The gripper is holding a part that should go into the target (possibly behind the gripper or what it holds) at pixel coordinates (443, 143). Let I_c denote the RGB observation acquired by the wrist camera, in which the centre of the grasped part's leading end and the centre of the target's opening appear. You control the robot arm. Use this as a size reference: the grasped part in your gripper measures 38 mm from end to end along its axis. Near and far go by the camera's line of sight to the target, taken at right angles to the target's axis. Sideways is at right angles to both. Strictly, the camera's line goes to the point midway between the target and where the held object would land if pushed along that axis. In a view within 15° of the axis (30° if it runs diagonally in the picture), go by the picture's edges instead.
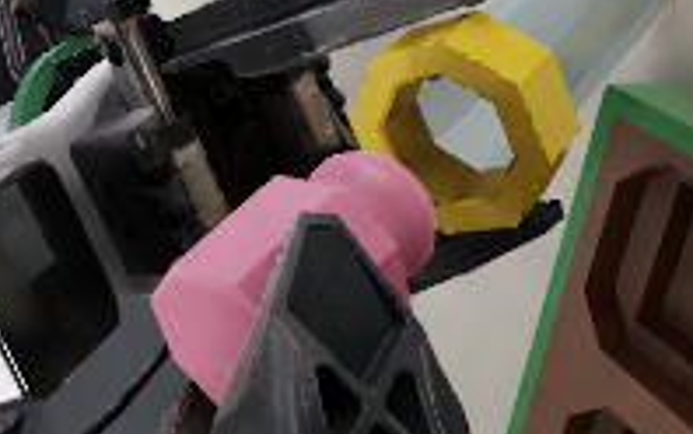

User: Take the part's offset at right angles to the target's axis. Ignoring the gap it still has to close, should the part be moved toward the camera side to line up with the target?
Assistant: No

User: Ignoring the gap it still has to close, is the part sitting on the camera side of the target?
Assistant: Yes

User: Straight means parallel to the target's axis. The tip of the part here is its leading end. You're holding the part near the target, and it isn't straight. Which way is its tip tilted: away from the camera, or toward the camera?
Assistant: toward
